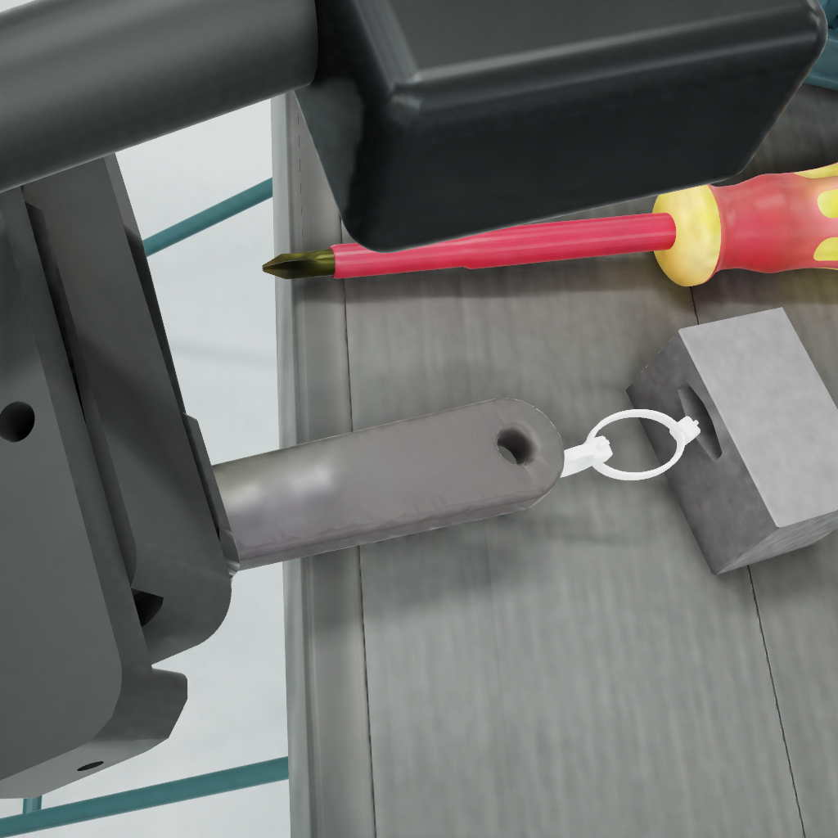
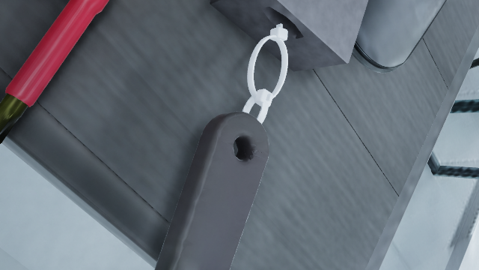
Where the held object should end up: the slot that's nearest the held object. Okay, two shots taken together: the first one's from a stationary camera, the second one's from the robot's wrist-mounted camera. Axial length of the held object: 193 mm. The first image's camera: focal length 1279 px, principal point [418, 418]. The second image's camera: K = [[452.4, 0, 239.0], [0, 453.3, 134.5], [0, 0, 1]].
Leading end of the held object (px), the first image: [698, 428]
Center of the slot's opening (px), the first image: [699, 421]
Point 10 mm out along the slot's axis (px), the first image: [661, 430]
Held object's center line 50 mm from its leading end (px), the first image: [498, 477]
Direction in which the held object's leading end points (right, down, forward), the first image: [0.88, -0.19, 0.44]
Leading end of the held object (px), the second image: [281, 26]
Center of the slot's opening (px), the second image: [283, 23]
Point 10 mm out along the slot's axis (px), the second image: [273, 48]
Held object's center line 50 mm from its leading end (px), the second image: [236, 161]
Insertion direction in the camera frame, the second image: [0.34, -0.90, 0.27]
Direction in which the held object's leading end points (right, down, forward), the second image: [0.31, -0.90, 0.30]
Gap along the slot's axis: 0.1 mm
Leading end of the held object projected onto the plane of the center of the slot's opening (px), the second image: [282, 25]
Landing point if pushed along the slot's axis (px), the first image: [698, 428]

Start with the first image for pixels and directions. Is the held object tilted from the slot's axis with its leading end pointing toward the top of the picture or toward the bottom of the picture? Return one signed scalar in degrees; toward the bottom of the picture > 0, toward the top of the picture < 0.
0.4

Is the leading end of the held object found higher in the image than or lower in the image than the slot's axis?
Lower

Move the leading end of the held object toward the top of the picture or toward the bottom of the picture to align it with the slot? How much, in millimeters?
Up, 1.5 mm

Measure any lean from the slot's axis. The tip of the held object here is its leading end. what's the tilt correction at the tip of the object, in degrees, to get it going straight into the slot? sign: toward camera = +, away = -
+2.3°

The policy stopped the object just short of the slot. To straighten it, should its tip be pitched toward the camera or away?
Its tip should be pitched toward the camera.

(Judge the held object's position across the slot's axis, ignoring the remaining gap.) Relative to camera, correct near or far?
Near

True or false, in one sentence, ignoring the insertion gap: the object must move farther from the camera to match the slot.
False, it must not move farther from the camera.
